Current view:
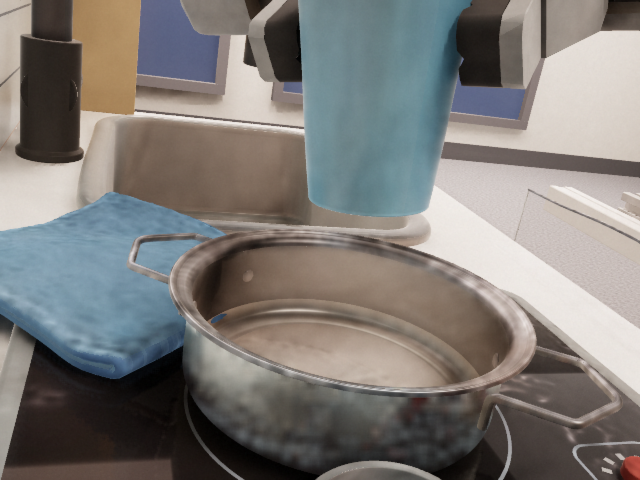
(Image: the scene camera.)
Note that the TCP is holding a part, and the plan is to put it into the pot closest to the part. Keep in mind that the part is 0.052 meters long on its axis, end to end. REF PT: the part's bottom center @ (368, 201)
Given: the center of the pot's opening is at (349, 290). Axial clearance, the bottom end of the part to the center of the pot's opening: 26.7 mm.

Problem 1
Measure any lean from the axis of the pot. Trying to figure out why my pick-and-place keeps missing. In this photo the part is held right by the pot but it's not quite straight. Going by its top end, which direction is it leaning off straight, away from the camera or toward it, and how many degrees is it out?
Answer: Away from the camera, 2°

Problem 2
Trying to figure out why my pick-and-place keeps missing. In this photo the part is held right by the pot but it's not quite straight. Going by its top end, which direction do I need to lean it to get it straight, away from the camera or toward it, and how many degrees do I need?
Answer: Toward the camera, 2°

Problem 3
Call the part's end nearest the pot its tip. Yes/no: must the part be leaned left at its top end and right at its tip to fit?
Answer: no

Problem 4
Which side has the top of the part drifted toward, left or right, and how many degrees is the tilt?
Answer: Left, 6°

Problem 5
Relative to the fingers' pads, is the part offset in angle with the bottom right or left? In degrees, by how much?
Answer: Left, 3 deg

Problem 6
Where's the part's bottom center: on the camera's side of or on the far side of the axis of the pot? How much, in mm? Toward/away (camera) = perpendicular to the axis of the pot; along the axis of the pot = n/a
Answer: Camera's side, 0.9 mm
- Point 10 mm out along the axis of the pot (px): (355, 257)
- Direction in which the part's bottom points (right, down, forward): [-0.06, 0.95, 0.30]
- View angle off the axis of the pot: 66 deg
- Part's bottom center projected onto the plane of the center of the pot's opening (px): (351, 292)
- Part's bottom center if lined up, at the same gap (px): (366, 199)
